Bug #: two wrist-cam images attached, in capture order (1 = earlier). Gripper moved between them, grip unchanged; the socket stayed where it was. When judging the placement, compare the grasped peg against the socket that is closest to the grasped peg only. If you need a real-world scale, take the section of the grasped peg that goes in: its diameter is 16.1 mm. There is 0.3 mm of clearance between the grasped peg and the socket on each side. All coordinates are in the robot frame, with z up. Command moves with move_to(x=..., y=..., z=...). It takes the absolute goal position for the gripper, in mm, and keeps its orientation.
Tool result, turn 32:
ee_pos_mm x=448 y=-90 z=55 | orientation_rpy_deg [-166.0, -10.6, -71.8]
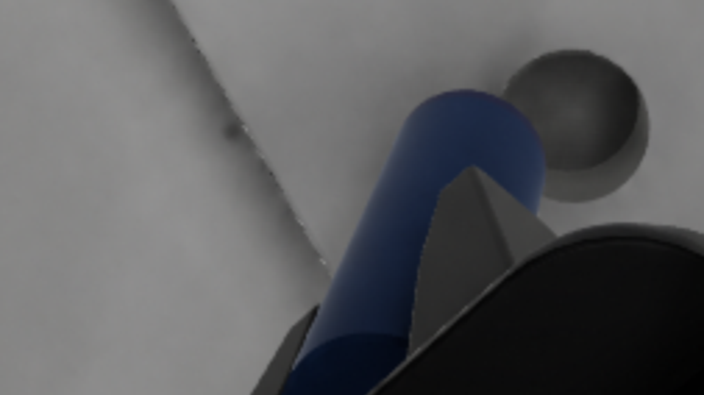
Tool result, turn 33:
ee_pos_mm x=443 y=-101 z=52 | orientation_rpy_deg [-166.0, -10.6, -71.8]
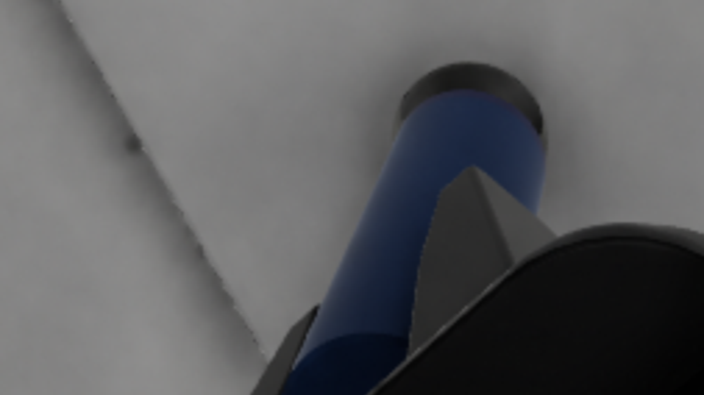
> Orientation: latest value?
[-166.0, -10.6, -71.8]
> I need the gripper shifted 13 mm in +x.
move_to(x=456, y=-101, z=52)
